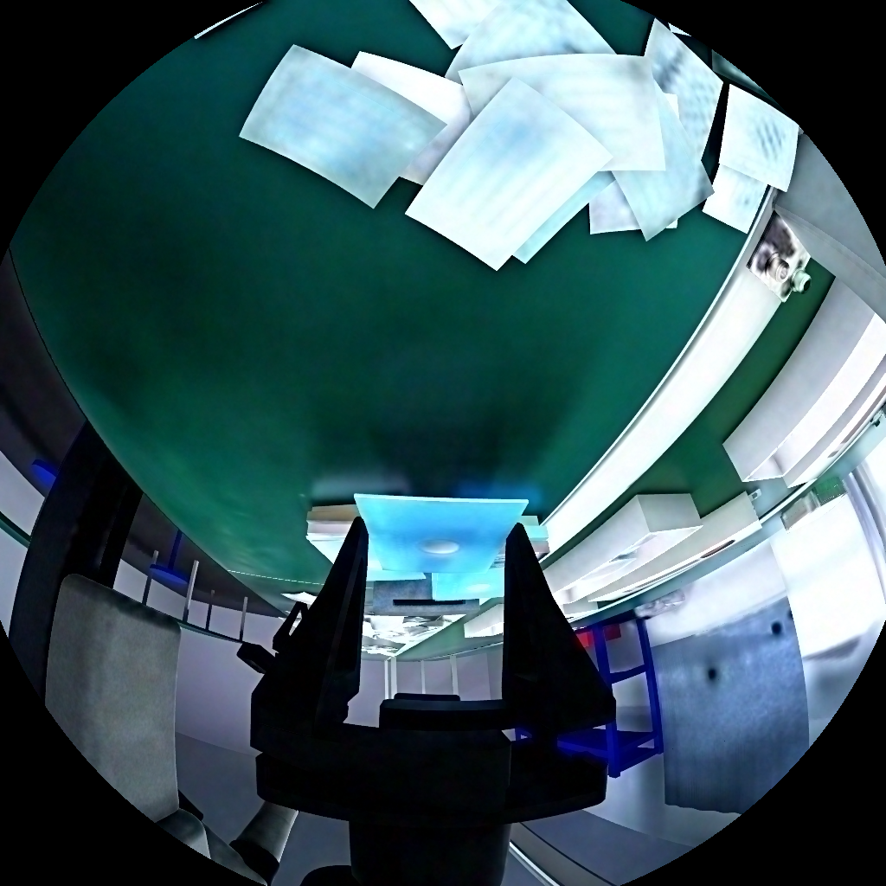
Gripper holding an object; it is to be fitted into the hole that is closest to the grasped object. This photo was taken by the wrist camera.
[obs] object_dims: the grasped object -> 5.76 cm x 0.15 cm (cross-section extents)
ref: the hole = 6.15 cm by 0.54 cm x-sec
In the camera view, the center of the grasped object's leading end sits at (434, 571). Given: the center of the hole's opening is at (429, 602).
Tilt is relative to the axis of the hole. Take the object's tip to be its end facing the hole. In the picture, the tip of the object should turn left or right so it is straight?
left

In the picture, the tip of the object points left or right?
right

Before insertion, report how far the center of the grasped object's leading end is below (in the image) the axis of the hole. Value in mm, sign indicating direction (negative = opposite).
2.9

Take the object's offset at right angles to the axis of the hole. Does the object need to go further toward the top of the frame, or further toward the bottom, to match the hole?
Further toward the top

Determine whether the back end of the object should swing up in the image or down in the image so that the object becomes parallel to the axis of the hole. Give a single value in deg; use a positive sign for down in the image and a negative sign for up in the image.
-1

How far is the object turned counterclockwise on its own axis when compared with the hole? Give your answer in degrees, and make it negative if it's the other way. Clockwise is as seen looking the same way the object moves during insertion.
-4

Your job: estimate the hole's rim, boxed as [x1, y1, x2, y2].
[392, 597, 465, 605]

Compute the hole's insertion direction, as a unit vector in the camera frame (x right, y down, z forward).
[-0.09, 0.63, 0.77]

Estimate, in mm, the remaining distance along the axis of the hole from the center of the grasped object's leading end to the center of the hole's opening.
Can't tell exactly from nearly end-on: roughly 82 to 111 mm. A side view would settle it.

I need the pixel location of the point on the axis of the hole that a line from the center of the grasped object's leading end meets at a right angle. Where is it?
(438, 567)

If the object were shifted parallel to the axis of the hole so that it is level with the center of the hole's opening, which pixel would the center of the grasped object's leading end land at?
(426, 605)

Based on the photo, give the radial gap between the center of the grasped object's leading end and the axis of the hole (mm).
3.5 mm
